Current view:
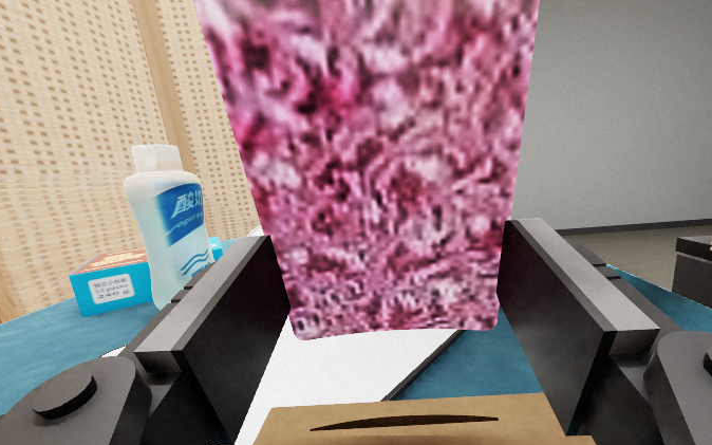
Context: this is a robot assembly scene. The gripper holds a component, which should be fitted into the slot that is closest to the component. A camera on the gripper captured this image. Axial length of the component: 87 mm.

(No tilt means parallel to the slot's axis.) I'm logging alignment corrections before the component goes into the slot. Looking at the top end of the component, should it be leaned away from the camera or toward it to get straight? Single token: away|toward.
away
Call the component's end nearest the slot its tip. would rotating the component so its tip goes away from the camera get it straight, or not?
no
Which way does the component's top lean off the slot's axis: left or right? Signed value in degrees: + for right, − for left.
0
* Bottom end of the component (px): (394, 333)
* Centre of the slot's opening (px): (403, 420)
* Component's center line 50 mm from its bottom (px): (380, 151)
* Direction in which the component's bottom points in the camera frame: [0.08, 0.86, 0.50]
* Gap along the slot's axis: 30 mm
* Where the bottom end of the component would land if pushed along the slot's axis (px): (401, 421)
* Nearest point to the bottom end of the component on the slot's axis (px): (396, 332)
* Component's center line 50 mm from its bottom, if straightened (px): (380, 147)
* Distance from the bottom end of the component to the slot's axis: 1 mm
